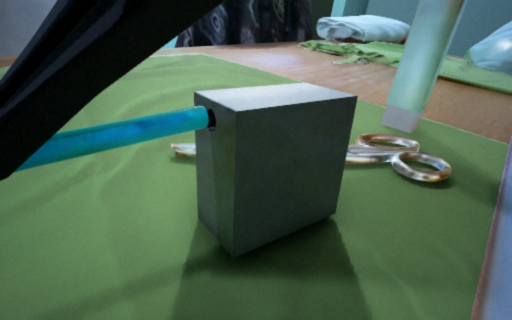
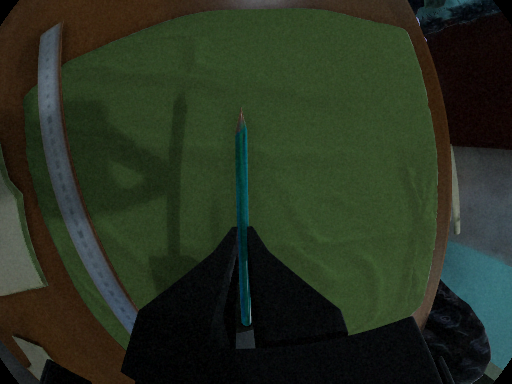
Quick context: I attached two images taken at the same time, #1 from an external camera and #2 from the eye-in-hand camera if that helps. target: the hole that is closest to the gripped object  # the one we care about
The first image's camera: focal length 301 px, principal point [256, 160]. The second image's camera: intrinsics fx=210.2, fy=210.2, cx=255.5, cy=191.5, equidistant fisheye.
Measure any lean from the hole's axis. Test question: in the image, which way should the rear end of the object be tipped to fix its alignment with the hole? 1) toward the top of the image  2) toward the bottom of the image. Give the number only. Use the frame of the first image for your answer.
1

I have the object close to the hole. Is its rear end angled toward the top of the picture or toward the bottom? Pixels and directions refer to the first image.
Bottom

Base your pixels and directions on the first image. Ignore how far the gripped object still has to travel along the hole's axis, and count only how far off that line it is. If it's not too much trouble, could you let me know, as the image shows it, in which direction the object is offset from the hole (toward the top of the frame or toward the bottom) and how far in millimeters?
Toward the top of the frame, 2 mm

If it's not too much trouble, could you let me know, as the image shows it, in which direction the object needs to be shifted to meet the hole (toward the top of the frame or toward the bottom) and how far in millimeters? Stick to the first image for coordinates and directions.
Toward the bottom of the frame, 2 mm

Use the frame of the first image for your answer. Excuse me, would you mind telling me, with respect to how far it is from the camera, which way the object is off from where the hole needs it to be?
Too near the camera

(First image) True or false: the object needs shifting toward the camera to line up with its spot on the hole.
False

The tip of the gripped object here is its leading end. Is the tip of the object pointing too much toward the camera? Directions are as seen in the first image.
Yes

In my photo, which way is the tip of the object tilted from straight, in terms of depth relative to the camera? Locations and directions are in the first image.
Toward the camera

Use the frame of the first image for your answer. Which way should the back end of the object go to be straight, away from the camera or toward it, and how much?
Toward the camera, 3 degrees.
